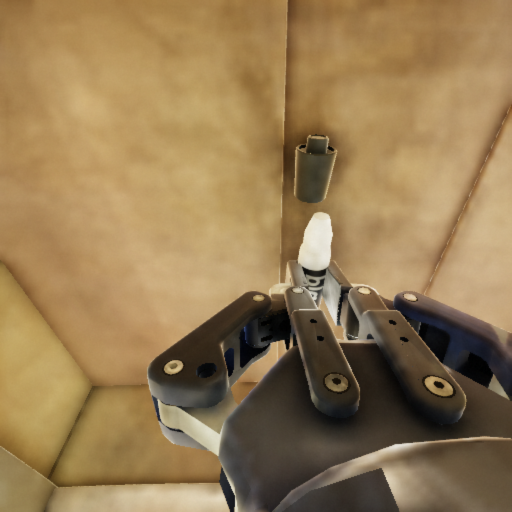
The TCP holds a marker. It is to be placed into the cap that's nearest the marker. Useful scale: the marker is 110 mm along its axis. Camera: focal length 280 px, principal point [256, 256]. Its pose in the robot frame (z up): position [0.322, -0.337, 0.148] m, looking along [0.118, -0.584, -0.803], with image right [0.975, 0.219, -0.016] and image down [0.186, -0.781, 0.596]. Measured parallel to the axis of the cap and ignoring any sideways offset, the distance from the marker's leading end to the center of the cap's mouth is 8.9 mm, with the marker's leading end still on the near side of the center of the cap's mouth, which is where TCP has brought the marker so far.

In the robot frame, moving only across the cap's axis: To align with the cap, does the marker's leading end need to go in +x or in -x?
-x
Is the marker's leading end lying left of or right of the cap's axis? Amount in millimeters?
Right, 7.3 mm
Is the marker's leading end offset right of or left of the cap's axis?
Right
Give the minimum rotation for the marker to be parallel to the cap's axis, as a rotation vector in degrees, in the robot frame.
[0, 0, 0]
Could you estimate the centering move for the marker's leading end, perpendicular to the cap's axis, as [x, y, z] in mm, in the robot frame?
[-6.4, -1.3, -4.2]
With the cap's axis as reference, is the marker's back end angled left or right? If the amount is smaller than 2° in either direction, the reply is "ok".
ok
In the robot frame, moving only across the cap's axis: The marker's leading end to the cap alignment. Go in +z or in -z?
-z
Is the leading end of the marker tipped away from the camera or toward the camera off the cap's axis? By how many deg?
0°
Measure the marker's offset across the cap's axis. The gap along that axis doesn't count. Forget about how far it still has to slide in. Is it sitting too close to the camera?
Yes
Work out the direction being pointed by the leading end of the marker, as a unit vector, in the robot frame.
[-0.20, 0.98, 0.01]
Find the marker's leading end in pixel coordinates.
[321, 216]
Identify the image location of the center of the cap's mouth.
[309, 195]
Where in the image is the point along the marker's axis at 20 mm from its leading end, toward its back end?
[315, 248]
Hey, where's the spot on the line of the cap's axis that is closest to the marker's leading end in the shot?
[307, 211]
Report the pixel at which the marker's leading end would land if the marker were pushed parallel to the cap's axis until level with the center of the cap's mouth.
[324, 199]
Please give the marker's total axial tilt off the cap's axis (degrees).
0°
